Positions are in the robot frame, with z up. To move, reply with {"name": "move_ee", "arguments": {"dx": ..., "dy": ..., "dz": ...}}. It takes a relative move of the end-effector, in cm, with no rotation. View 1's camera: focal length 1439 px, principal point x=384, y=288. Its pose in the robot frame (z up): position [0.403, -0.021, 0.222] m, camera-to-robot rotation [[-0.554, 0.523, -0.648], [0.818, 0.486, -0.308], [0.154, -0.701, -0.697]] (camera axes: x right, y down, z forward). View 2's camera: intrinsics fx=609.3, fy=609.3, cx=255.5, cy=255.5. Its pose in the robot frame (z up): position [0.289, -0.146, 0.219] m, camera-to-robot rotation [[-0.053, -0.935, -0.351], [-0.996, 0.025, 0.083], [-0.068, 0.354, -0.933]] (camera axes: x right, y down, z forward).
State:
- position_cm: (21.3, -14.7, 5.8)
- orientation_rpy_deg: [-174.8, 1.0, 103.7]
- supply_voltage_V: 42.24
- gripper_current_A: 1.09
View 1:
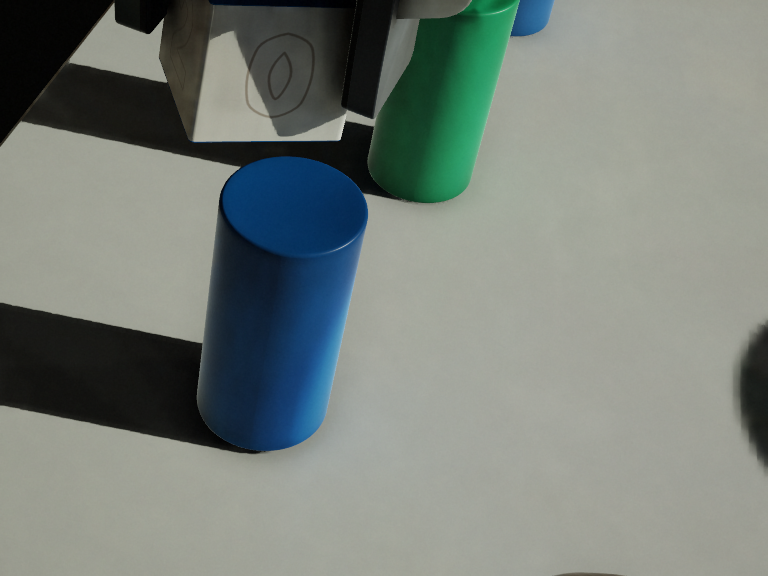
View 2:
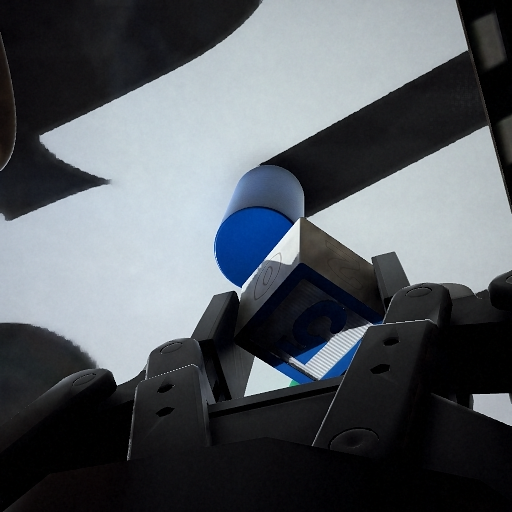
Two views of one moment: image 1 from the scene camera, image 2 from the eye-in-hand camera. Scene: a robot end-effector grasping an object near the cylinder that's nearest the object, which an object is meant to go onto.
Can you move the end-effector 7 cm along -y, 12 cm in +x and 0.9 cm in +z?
{"name": "move_ee", "arguments": {"dx": 12.0, "dy": -7.0, "dz": 0.9}}
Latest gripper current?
1.09 A
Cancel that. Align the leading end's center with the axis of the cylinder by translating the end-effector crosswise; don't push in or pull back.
{"name": "move_ee", "arguments": {"dx": 0.4, "dy": 1.6, "dz": 0.0}}
